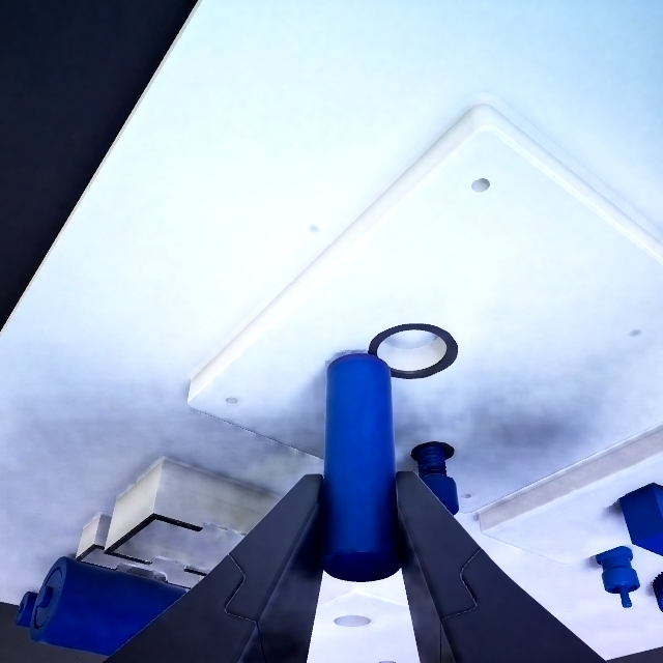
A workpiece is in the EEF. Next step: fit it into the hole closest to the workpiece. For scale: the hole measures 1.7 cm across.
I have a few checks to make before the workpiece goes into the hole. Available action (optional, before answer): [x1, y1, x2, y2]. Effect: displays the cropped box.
[140, 190, 530, 580]
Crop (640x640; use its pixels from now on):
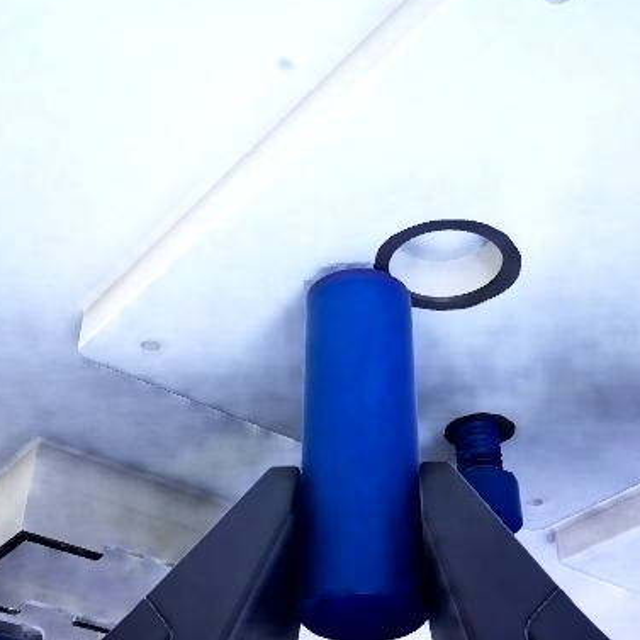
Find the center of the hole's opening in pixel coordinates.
(445,267)
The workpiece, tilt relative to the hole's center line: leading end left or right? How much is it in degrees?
Left, 0.2°
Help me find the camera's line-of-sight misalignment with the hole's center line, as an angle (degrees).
51.7°
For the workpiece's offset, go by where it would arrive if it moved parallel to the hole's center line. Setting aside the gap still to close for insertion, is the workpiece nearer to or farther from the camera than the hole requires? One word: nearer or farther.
farther
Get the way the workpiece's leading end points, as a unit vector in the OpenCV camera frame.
[0.01, -0.75, 0.66]
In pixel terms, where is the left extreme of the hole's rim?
(387,270)
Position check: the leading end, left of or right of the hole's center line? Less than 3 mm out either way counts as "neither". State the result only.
Left
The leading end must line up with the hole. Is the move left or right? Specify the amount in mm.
Right, 13.4 mm
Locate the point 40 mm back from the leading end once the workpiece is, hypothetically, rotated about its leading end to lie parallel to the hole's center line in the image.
(363,550)
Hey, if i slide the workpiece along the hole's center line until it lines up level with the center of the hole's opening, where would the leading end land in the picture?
(357,286)
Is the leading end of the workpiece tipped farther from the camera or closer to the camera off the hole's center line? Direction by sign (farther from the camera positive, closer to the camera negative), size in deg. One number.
1.2
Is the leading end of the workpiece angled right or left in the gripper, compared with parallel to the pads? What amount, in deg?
Left, 0.5°
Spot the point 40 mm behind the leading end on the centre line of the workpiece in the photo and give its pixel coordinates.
(364,547)
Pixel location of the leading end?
(358,299)
